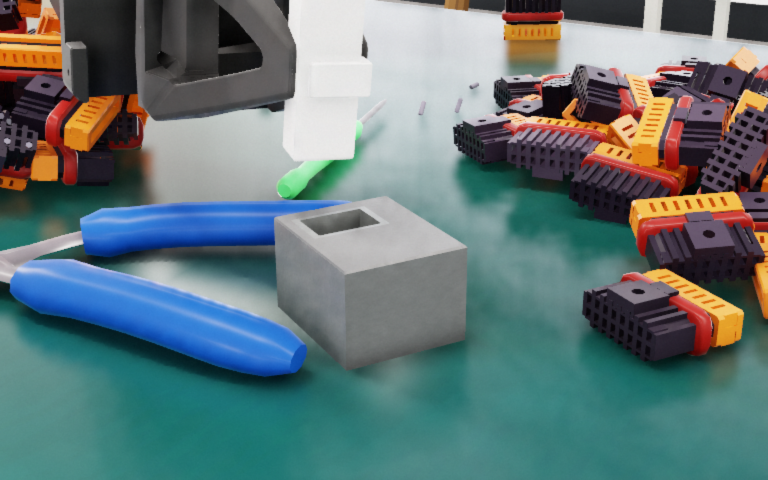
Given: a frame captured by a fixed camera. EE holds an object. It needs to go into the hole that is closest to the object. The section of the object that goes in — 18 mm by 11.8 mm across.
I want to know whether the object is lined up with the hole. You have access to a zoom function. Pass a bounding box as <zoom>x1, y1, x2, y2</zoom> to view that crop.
<zoom>120, 0, 500, 380</zoom>
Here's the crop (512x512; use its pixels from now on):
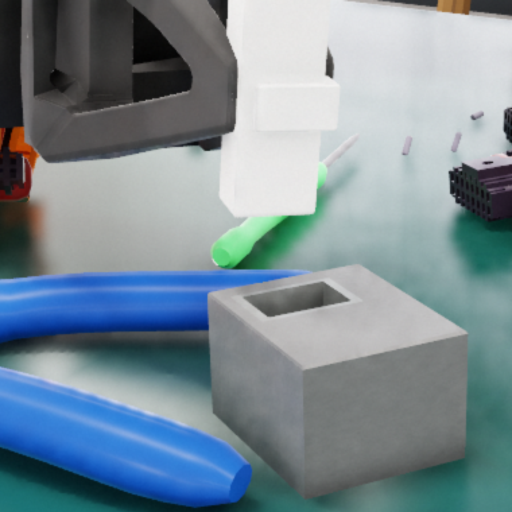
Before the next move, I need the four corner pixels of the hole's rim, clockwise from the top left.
x=241, y=297, x=322, y=281, x=351, y=300, x=268, y=317
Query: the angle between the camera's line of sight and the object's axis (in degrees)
71
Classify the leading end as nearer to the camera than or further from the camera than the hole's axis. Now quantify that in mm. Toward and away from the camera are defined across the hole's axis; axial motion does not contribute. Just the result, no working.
7.3 mm further
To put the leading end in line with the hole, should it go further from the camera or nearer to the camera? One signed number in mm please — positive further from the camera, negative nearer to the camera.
-7.3
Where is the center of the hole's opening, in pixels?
x=296, y=298
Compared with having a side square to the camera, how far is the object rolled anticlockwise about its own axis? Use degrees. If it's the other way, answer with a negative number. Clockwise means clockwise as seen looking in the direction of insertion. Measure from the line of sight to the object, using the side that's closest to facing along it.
18
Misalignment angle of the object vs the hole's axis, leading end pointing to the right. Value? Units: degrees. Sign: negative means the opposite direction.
-5
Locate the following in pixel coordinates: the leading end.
x=266, y=207
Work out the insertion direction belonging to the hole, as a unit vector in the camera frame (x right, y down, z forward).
[0.01, 0.93, 0.38]
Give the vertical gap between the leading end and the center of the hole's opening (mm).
18.1
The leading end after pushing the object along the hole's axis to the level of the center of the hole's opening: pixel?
x=269, y=287
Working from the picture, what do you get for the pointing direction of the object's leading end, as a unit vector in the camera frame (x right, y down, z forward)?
[-0.08, 0.92, 0.40]
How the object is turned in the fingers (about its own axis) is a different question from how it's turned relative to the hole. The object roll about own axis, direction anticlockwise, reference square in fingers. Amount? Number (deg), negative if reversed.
-8
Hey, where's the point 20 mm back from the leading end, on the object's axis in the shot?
x=272, y=117
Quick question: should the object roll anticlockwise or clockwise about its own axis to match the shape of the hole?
anticlockwise
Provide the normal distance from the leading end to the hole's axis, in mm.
9.4
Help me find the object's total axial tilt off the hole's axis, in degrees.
5
